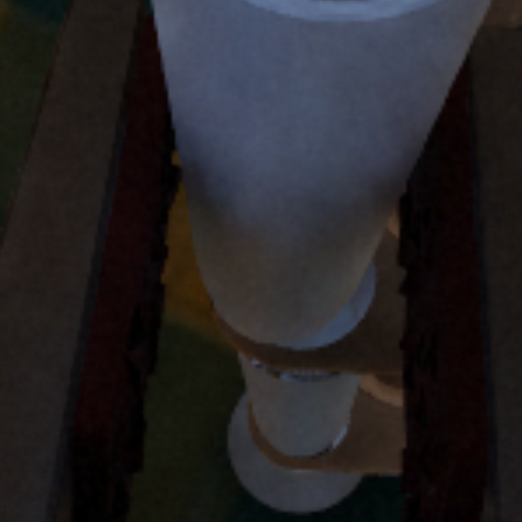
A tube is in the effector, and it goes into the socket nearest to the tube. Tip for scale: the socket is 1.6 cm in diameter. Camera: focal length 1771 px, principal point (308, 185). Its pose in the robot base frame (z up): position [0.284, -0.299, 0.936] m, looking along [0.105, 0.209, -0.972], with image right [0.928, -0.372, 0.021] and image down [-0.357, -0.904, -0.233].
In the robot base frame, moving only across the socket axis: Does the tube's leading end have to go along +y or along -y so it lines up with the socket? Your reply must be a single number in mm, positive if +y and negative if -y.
0

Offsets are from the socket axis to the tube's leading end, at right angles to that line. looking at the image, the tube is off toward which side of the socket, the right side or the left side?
the left side

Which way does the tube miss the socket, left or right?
left

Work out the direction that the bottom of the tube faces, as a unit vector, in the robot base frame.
[-0.01, 0.03, -1.00]

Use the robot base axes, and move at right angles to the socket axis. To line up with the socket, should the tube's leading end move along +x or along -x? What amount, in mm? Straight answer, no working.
3 mm +x

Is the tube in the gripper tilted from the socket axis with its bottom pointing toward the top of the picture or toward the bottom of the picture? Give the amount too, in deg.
1° up

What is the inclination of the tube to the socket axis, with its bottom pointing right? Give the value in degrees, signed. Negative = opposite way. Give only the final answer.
-1

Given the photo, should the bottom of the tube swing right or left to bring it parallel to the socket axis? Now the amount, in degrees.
1° right

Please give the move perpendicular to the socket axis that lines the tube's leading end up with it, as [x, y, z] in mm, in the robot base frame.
[2.6, -0.5, 0.0]

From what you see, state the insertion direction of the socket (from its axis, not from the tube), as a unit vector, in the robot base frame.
[0.00, 0.00, -1.00]

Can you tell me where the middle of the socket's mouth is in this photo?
(301, 274)

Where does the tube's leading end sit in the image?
(278, 275)

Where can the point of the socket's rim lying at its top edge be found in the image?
(301, 201)

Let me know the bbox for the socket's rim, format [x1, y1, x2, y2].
[227, 201, 376, 348]

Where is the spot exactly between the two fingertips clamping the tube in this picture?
(296, 115)

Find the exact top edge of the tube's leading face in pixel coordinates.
(278, 206)

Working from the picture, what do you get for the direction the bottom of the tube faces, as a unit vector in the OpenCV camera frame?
[-0.04, 0.21, 0.98]

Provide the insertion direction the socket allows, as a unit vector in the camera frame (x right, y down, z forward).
[-0.02, 0.23, 0.97]

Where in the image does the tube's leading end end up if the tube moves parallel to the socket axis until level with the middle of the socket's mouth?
(278, 279)

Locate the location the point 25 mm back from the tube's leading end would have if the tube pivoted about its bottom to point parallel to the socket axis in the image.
(279, 226)

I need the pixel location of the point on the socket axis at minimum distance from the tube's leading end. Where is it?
(301, 270)
